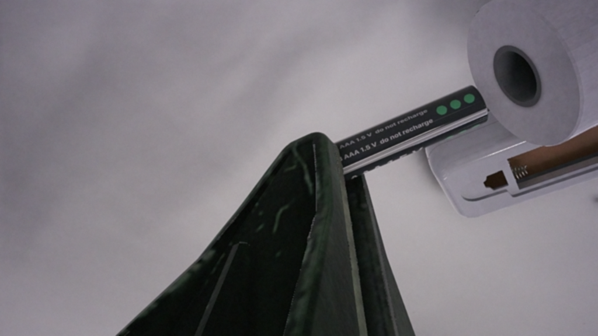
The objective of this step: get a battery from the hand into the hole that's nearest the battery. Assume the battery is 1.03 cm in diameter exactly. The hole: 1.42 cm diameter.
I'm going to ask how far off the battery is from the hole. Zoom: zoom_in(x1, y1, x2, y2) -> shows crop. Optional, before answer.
zoom_in(288, 0, 598, 310)
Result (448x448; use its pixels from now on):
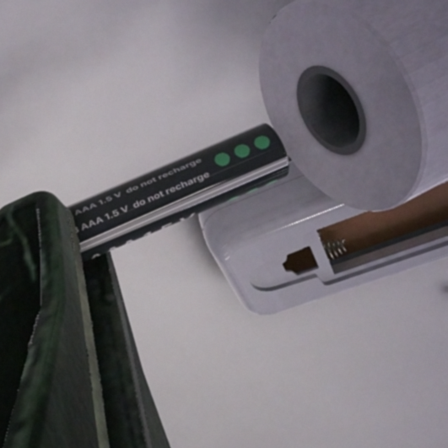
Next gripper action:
Swing the battery's rear end 4 degrees down in the image and 10 degrees towards the camera, pivoting on its leading end. Move the battery 1.6 mm up in the image and 2.2 mm away from the camera. Then slide it straight in.
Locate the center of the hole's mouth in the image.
[329, 111]
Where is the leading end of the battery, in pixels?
[276, 148]
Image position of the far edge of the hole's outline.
[308, 121]
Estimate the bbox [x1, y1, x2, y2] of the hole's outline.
[302, 73, 359, 147]
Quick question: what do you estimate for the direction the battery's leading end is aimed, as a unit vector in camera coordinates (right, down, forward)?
[0.92, -0.39, -0.08]
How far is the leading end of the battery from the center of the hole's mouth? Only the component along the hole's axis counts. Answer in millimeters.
13.2 mm
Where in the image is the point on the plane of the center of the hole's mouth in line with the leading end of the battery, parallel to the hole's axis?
[340, 116]
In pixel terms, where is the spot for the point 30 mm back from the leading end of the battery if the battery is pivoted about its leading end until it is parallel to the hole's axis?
[124, 225]
